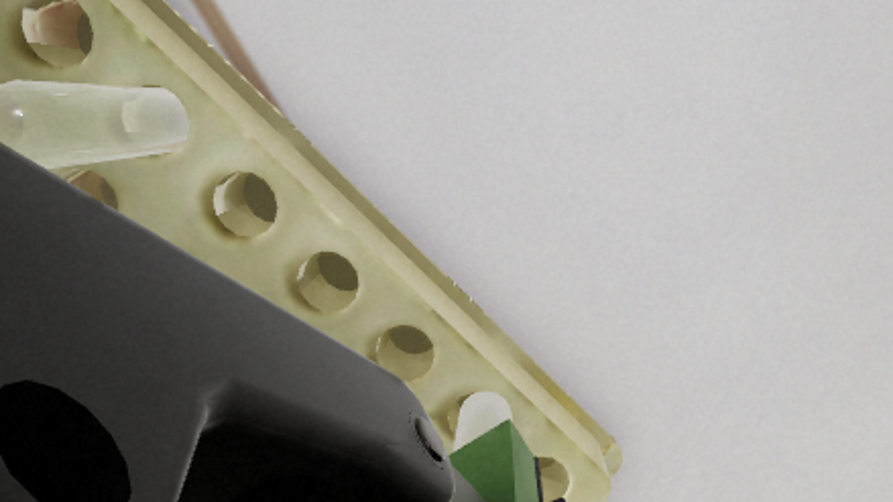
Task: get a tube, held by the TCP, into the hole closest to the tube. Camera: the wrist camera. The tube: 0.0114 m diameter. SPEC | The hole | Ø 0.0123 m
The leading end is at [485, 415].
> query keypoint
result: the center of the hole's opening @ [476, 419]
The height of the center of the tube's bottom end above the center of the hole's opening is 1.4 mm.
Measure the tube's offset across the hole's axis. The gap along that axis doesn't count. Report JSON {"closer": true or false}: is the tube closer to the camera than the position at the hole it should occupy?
{"closer": true}

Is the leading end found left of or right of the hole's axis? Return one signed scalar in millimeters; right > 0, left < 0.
2.0
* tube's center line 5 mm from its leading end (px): [485, 423]
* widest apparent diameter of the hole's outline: 56 px
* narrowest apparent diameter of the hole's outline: 52 px
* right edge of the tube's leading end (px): [511, 416]
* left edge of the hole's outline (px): [448, 418]
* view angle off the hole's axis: 20.4°
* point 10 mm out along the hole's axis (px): [475, 436]
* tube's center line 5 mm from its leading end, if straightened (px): [485, 423]
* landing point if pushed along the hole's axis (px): [485, 413]
